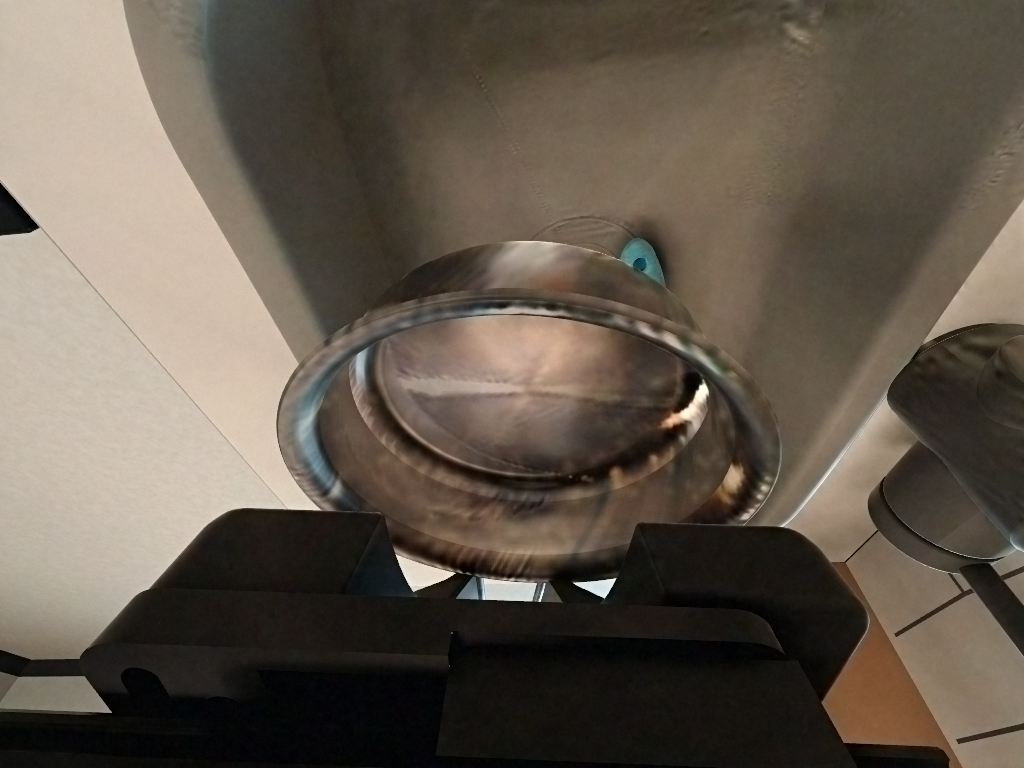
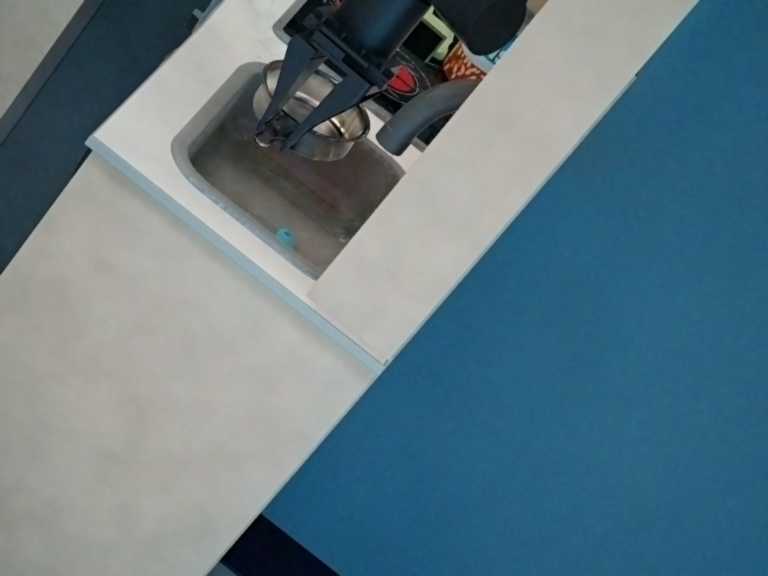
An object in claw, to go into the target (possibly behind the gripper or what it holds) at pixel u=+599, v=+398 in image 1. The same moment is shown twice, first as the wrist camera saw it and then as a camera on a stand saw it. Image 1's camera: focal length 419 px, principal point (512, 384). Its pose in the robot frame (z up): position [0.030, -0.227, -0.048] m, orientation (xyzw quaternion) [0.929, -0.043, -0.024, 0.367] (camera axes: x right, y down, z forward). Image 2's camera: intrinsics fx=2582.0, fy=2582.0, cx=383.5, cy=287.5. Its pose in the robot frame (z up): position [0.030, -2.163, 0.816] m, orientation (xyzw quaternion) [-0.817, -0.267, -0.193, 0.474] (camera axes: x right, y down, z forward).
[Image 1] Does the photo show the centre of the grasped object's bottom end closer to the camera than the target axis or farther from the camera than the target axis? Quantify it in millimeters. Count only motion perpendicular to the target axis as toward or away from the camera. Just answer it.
23 mm closer
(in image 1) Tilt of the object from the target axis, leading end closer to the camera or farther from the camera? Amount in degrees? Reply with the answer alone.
1 degree closer
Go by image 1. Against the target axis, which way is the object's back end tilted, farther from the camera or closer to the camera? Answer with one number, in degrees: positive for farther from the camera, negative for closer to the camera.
1
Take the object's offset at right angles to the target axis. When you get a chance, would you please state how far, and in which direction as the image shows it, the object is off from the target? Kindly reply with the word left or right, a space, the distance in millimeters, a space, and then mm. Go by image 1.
left 21 mm
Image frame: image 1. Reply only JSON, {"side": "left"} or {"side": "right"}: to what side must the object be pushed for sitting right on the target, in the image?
{"side": "right"}
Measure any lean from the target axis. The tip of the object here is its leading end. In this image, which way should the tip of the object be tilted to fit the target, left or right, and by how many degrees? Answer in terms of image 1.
Left, 5 degrees
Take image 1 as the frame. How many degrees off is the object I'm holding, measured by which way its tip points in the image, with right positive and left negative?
5°
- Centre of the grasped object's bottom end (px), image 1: (526, 390)
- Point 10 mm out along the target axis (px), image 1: (604, 422)
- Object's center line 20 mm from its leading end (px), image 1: (520, 453)
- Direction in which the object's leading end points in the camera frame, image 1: [0.09, -0.70, 0.71]
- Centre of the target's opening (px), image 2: (301, 169)
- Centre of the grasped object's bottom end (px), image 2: (298, 128)
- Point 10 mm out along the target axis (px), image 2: (308, 160)
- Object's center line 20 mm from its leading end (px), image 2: (310, 109)
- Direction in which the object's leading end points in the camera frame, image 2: [-0.50, 0.71, 0.50]
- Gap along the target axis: 16 mm
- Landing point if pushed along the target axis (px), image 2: (287, 142)
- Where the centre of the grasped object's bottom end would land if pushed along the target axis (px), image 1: (525, 351)
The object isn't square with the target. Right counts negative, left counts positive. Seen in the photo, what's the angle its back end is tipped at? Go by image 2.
4°
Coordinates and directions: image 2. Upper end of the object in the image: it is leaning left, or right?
left
